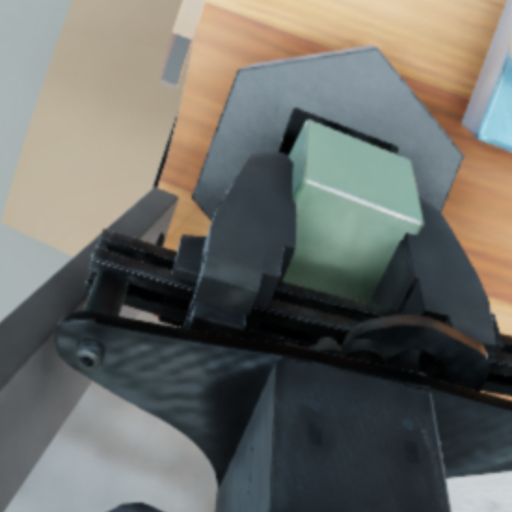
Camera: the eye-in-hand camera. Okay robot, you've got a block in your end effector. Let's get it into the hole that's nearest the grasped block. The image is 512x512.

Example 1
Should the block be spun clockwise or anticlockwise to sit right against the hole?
anticlockwise
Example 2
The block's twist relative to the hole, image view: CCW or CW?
CW
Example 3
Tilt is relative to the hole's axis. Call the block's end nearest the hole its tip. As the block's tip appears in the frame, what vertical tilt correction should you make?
Tip tilted down
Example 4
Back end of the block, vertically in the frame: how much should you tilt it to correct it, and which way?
21°, up
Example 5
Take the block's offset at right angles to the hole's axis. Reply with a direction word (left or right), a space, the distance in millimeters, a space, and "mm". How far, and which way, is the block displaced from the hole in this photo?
right 2.4 mm
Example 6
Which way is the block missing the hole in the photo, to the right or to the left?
It's missing it to the right.
